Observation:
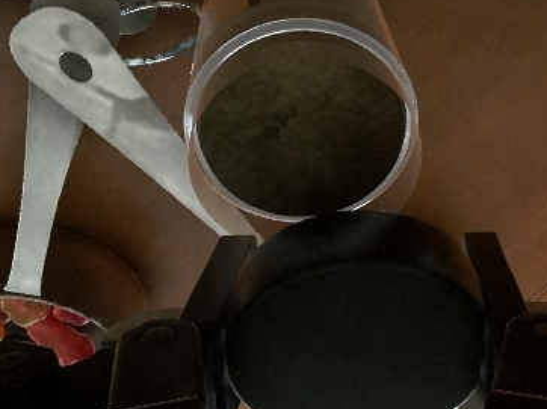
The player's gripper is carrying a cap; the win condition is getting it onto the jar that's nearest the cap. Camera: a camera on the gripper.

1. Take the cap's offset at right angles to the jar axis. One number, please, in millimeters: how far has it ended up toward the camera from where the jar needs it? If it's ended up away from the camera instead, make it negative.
-24.8 mm
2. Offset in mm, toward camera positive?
-24.8 mm
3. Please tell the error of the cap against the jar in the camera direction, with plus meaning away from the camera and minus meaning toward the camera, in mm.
+24.8 mm
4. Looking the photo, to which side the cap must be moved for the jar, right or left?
Left
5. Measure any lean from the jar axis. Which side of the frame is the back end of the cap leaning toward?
Left
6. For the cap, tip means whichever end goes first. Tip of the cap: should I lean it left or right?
Left.
